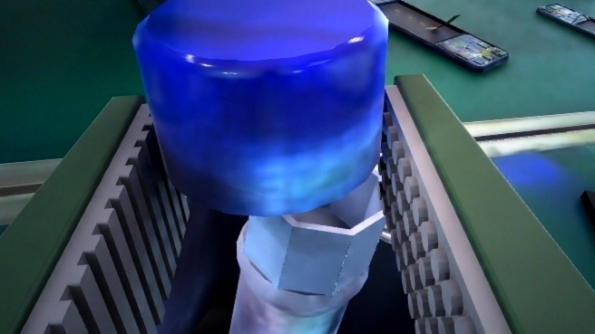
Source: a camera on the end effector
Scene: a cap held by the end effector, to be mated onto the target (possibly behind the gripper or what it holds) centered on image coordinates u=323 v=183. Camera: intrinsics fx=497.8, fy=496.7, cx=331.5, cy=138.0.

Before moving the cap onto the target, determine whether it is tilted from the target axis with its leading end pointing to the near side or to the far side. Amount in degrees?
Far side, 1°
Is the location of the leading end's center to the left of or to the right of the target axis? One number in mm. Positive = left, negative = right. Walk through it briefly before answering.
Leading end at (274, 142), target at (323, 183)
Gap along the axis ≈ 16.6 mm
Pushed straight on, it lands at (259, 217)
Its miss has a component of 53.9 px left
Scale that way ≈ 5.25 px/mm
Offset = 53.9 / 5.25 = 10.3 mm
Answer: 10.3
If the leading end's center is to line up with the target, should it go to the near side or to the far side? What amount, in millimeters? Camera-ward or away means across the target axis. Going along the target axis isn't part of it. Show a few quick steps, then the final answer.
Leading end at (274, 142), target at (323, 183)
Gap along the axis ≈ 16.6 mm
Pushed straight on, it lands at (259, 217)
Its miss has a component of 47.3 px to the near side
Scale that way ≈ 3.48 px/mm
Offset = 47.3 / 3.48 = 13.6 mm
Answer: Far side, 13.6 mm
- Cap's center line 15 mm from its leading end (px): (266, 56)
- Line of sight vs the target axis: 51°
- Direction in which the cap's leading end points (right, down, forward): [0.01, 0.82, 0.57]
